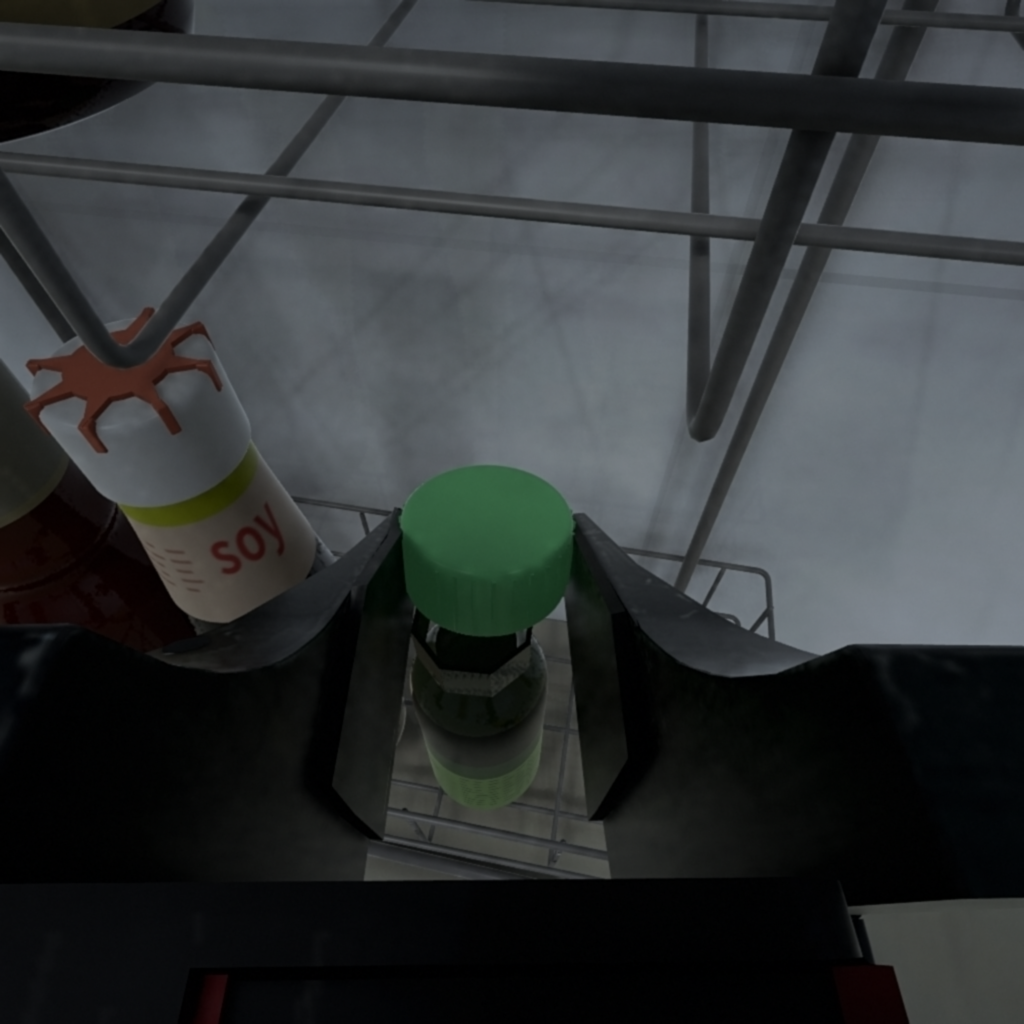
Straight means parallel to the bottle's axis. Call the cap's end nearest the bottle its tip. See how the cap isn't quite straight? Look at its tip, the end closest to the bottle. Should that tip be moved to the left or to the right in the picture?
Right
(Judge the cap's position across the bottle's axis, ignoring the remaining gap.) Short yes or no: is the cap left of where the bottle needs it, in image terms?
No
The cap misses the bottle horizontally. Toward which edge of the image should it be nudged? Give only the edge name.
left
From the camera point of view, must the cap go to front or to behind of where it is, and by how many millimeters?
To front, 1.8 mm
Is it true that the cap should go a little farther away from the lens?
No
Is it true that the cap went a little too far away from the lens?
Yes
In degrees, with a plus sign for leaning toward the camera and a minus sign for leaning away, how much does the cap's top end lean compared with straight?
-13°
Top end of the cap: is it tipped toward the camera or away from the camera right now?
away
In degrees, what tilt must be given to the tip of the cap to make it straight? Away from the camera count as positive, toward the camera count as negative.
+13°
